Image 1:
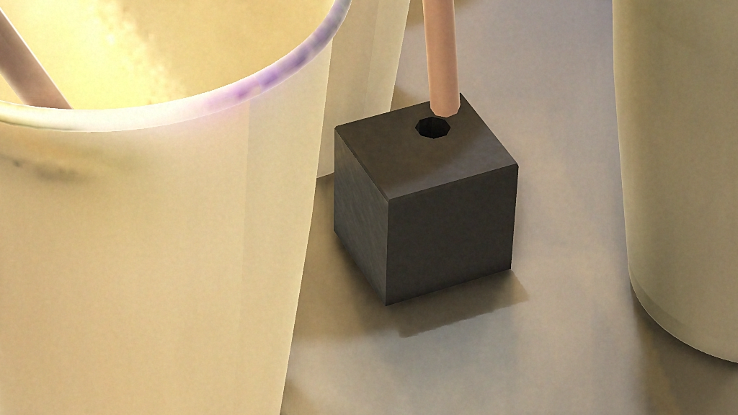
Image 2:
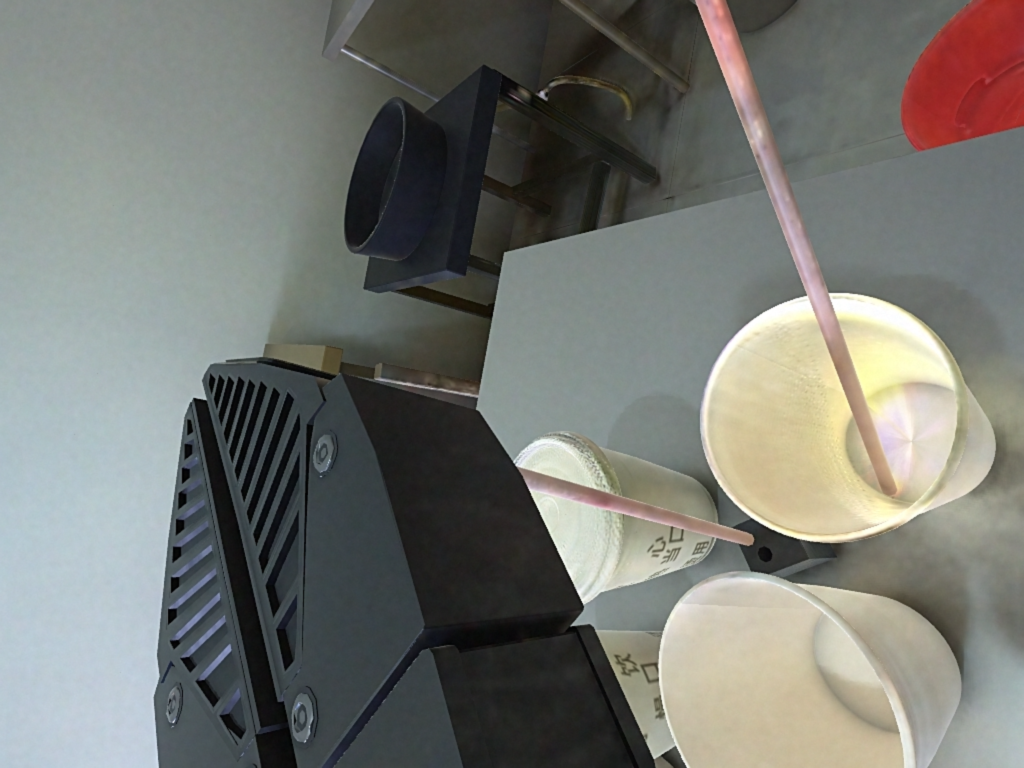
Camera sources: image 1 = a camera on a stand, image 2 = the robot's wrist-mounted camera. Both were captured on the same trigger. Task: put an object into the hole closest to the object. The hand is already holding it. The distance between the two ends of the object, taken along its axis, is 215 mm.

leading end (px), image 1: x=445, y=107
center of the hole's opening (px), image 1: x=432, y=127
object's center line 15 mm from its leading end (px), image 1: x=441, y=51
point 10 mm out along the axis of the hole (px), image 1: x=434, y=87
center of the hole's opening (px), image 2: x=765, y=554
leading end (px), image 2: x=748, y=539
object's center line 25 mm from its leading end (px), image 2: x=721, y=532
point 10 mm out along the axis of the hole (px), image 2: x=753, y=554
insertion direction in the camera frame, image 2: [0.80, 0.16, 0.57]
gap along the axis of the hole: 10.0 mm
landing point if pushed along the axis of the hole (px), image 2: x=760, y=539
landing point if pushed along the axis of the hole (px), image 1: x=443, y=148
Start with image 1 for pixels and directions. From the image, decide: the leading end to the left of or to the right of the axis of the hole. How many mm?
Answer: right, 2.3 mm
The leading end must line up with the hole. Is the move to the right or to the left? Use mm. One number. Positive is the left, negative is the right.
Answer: 2.3
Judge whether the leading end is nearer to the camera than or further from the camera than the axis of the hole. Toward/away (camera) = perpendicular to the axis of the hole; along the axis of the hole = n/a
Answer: nearer
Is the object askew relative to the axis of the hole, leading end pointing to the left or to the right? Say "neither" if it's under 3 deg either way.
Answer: right
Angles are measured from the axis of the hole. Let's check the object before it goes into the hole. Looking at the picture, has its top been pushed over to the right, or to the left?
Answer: Left
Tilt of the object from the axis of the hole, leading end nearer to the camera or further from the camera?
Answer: further
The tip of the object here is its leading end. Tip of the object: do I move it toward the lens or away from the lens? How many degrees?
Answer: Toward the lens, 8°
